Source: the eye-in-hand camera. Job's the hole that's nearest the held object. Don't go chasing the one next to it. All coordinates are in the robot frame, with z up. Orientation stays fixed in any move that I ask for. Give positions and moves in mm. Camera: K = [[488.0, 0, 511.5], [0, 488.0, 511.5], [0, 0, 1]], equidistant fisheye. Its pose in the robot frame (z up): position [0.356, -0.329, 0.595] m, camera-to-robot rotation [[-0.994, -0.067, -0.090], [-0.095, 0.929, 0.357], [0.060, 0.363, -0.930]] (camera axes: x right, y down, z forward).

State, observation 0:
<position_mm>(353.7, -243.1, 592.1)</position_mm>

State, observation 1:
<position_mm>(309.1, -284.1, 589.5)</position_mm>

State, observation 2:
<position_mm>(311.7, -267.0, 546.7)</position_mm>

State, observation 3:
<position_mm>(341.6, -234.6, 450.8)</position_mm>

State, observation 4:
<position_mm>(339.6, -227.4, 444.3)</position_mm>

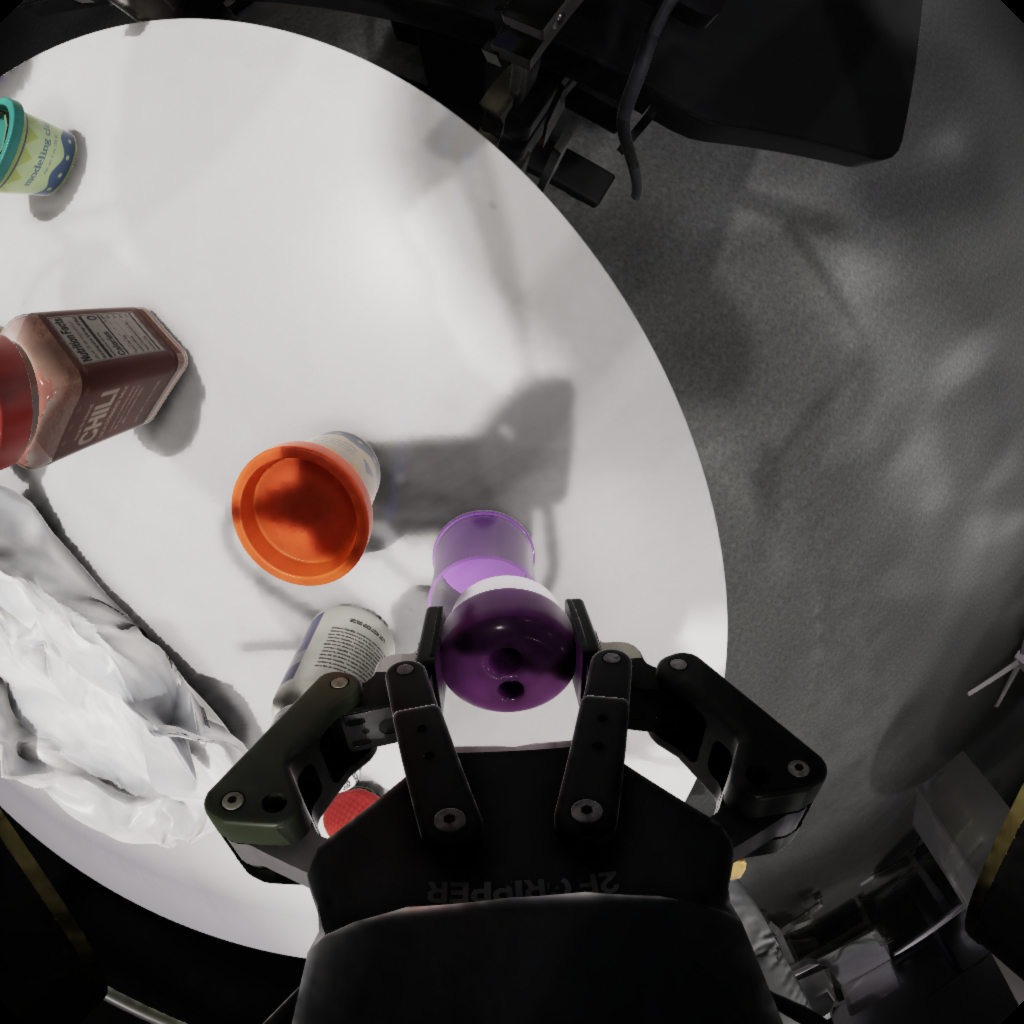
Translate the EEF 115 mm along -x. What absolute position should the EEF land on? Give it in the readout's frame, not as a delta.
(224.6, -227.4, 444.3)

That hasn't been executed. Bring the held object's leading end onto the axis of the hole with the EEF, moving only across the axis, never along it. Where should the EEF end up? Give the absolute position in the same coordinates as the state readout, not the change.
(347.3, -226.8, 444.3)
